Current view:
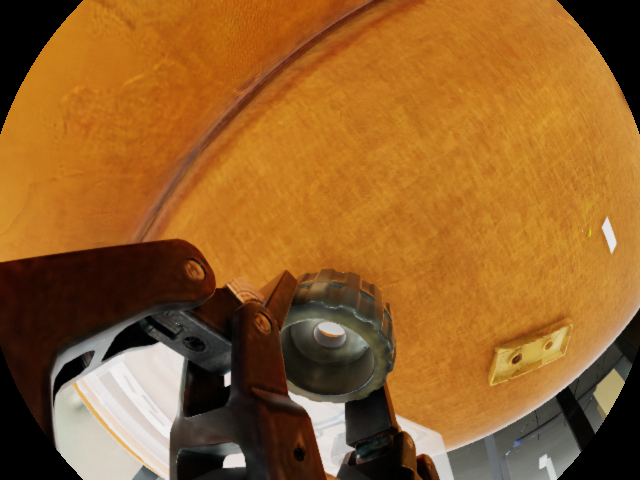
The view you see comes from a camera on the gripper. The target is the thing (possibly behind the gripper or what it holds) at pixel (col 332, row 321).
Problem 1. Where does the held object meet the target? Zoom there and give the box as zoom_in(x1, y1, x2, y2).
zoom_in(240, 250, 410, 420)
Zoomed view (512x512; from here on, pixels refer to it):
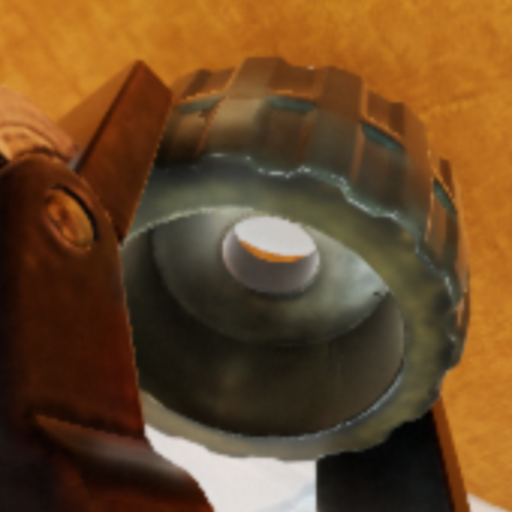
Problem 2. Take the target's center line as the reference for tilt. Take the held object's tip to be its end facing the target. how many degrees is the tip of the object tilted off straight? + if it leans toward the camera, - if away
-3.0°
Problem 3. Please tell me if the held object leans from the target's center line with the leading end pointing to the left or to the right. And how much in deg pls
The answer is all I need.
left, 0.8 degrees
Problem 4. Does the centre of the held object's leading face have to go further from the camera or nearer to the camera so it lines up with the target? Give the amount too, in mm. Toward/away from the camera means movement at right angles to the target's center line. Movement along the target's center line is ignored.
nearer, 0.3 mm
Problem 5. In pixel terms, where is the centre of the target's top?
(278, 213)
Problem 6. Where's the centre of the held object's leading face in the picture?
(279, 223)
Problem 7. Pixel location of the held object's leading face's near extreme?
(326, 60)
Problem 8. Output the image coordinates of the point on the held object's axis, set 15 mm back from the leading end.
(264, 276)
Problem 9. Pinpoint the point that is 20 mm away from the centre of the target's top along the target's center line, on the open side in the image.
(255, 289)
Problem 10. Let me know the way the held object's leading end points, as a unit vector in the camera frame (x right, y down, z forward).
[0.19, -0.21, 0.96]
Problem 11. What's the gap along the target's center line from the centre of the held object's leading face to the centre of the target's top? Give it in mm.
2.3 mm
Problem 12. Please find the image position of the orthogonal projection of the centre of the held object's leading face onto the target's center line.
(276, 221)
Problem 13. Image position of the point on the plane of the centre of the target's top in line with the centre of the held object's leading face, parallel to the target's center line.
(281, 215)
